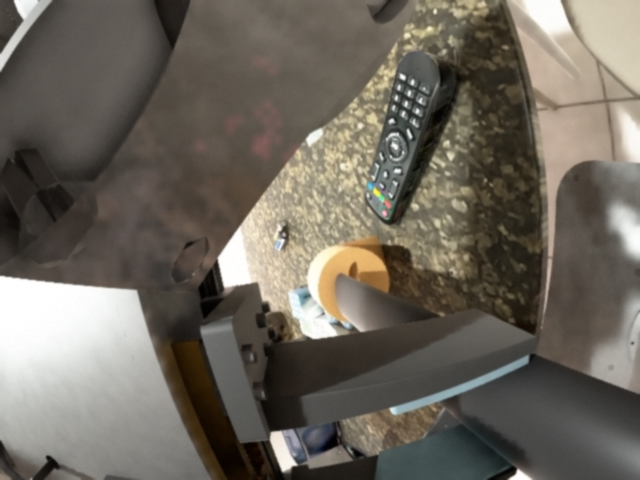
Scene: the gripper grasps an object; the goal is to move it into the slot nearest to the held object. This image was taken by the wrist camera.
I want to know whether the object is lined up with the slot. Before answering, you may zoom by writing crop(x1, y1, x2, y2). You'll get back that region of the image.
crop(300, 240, 410, 350)
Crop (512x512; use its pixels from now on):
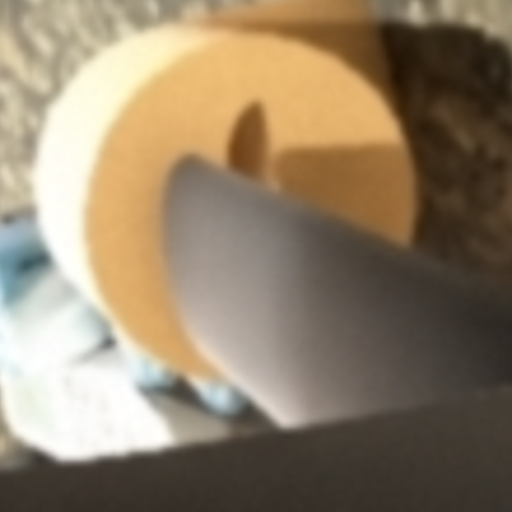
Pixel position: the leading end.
(188, 265)
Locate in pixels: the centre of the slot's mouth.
(255, 213)
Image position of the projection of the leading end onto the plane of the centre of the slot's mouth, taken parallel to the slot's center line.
(177, 257)
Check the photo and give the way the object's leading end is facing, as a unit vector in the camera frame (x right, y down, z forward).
[-0.20, -0.02, 0.98]
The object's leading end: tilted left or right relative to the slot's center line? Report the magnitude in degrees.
right, 0.9 degrees
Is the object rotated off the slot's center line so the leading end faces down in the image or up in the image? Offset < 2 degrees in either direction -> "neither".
neither
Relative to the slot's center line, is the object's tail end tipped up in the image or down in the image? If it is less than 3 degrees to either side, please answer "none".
none
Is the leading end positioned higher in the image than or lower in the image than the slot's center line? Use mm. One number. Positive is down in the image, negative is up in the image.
7
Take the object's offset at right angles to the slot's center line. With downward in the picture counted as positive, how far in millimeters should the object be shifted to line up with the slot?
-7 mm
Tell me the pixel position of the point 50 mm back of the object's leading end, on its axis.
(284, 338)
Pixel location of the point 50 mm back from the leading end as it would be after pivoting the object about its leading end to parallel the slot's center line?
(289, 338)
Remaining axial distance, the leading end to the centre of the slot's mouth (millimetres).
7 mm
